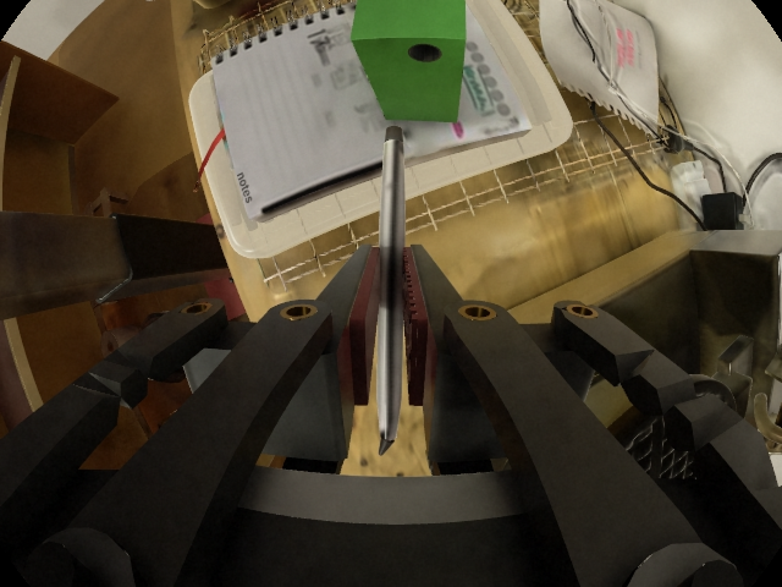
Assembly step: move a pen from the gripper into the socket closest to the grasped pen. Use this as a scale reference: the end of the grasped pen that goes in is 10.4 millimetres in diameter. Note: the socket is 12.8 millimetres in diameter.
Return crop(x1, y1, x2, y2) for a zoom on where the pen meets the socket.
crop(310, 0, 520, 210)
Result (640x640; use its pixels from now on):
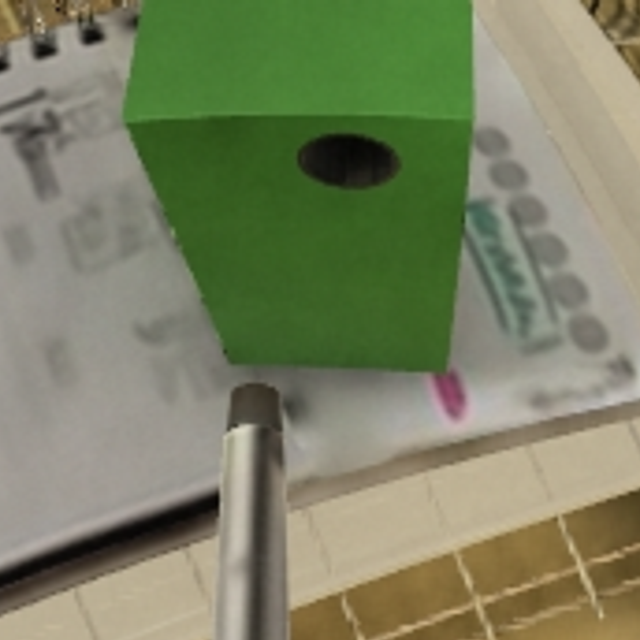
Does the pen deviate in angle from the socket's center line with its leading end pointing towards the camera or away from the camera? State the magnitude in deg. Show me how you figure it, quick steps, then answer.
If it were straight, the pen would be seen about 68° from end-on
It's seen about 64° from end-on
Its rear end leans 68 - 64 = 4° towards the camera, so its leading end points away from the camera
So: away, 4°
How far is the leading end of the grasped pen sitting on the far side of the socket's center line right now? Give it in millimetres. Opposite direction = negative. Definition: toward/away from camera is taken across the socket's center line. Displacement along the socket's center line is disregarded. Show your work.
Leading end at (255, 391), socket at (348, 162)
Gap along the axis ≈ 35.2 mm
Pushed straight in, it lands at (272, 192)
Its miss has a component of 35.8 px away from the camera
Scale that way ≈ 3.6 px/mm
Offset = 35.8 / 3.6 = 9.9 mm
So: 9.9
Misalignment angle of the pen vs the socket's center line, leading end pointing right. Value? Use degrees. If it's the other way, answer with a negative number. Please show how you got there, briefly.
Leading end at (255, 391)
30 mm back along its center line: (252, 589)
If it were straight, that would be at (239, 592)
The difference has a component of 13.3 px right
At about 7.39 px/mm, that's 13.3 / 7.39 = 1.8 mm
Its rear end leans asin(1.8 / 30) = 3° that way, so its leading end points left
So: -3
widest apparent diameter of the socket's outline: 92 px
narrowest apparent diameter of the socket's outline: 49 px
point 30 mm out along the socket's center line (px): (338, 335)
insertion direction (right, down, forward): [0.08, -0.99, -0.12]
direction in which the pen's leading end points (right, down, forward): [0.02, -1.00, -0.06]
